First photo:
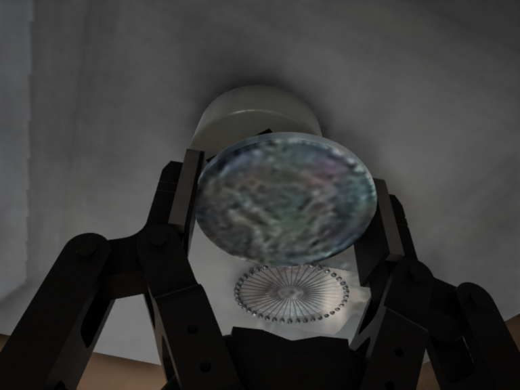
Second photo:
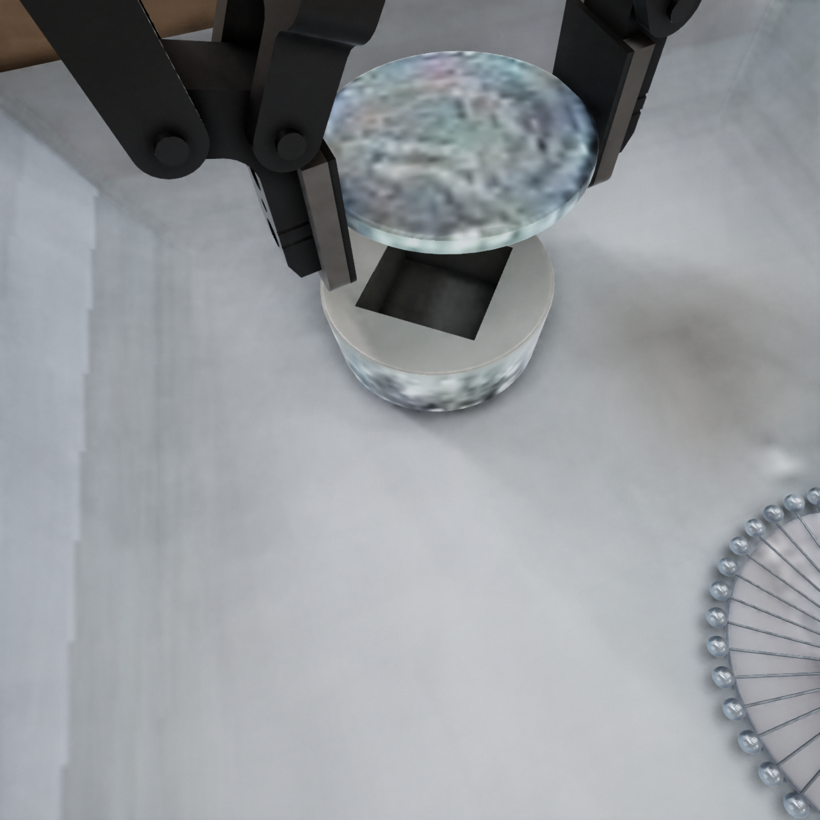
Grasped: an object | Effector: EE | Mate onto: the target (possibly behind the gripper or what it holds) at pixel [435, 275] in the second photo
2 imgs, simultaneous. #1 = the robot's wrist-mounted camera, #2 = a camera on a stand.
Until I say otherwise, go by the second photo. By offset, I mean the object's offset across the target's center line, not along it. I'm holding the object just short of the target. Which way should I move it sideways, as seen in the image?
Left.
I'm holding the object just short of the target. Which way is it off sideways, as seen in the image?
Right.
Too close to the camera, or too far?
Too far.
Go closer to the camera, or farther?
Closer.
